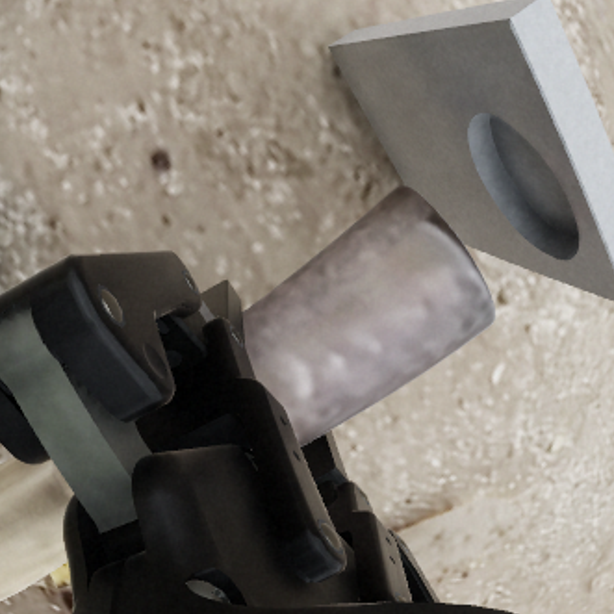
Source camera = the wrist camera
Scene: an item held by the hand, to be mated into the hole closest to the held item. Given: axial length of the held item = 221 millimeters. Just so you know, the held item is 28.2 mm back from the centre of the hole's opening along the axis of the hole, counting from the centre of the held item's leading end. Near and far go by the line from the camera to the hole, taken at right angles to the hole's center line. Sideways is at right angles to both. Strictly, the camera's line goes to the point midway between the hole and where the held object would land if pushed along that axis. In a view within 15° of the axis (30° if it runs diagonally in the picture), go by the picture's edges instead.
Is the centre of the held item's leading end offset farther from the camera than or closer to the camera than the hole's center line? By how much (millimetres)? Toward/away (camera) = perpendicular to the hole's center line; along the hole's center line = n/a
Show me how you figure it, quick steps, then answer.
Leading end at (445, 255), hole at (521, 190)
Gap along the axis ≈ 28.2 mm
Pushed straight in, it lands at (507, 203)
Its miss has a component of 19.4 px farther from the camera
Scale that way ≈ 1.35 px/mm
Offset = 19.4 / 1.35 = 14.4 mm
Final answer: Farther, 14.4 mm
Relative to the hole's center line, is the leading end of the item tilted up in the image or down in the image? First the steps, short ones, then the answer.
Leading end at (445, 255)
50 mm back along its center line: (318, 352)
If it were straight, that would be at (320, 355)
The difference has a component of 4.4 px up in the image
At about 3.33 px/mm, that's 4.4 / 3.33 = 1.3 mm
Its rear end leans asin(1.3 / 50) = 1° that way, so its leading end points down in the image
Final answer: Down
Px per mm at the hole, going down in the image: 3.2
